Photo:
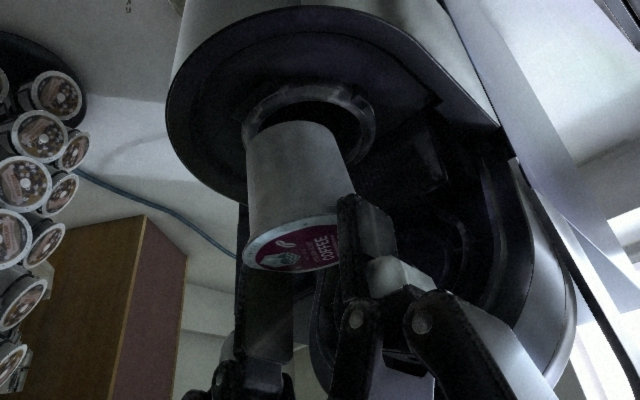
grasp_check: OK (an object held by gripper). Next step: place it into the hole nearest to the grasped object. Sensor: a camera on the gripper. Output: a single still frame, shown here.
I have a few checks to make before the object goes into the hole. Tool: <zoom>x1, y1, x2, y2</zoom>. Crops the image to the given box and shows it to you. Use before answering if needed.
<zoom>170, 0, 430, 260</zoom>
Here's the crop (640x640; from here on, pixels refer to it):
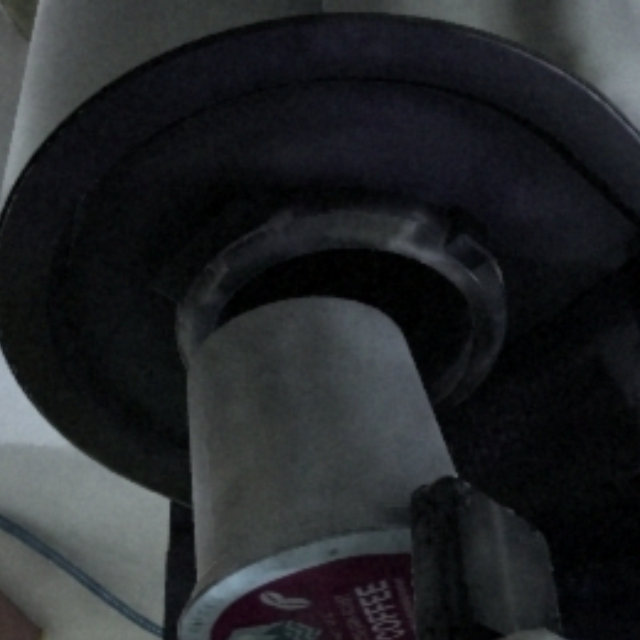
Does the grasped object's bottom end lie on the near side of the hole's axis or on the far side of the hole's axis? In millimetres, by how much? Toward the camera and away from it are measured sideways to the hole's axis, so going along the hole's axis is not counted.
Near side, 2.6 mm
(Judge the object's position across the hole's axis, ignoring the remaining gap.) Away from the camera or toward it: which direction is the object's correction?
Away from the camera.
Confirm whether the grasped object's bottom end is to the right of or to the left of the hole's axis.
Left
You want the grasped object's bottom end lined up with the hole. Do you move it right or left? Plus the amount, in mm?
Right, 8.2 mm
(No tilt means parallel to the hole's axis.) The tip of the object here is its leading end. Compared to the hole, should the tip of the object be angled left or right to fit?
Right.
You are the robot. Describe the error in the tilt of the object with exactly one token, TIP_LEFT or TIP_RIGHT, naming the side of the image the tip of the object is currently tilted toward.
TIP_LEFT
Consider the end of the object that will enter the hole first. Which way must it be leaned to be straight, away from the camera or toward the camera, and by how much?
Away from the camera, 7°
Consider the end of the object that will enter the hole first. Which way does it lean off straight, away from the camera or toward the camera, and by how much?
Toward the camera, 7°
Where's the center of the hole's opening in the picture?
[345, 352]
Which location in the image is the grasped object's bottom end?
[297, 367]
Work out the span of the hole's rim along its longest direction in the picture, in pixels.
266 px
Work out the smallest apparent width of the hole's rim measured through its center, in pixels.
183 px
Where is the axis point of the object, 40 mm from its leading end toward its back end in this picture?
[343, 581]
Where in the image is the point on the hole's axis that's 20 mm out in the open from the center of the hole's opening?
[353, 442]
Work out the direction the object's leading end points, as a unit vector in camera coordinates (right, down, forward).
[-0.20, -0.86, 0.47]
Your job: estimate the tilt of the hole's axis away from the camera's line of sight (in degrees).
47°
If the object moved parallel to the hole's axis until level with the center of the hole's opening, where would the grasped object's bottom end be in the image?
[296, 344]
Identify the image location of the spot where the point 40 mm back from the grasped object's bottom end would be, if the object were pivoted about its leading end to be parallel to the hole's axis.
[309, 571]
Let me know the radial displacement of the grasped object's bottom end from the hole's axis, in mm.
8.6 mm
